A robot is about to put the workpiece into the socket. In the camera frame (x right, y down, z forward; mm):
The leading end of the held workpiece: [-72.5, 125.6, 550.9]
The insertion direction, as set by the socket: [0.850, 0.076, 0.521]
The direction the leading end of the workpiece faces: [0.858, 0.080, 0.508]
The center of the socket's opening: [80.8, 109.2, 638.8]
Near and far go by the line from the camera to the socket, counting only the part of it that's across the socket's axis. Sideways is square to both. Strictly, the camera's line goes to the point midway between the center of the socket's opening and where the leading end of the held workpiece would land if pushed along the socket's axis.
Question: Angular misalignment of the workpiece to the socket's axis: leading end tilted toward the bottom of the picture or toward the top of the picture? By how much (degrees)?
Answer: 0°
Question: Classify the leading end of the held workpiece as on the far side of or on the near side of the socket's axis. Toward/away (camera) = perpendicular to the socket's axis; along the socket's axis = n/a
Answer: Far side
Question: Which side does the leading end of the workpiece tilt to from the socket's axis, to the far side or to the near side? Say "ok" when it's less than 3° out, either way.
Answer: ok
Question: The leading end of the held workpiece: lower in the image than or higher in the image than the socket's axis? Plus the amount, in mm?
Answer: Lower, 28.4 mm
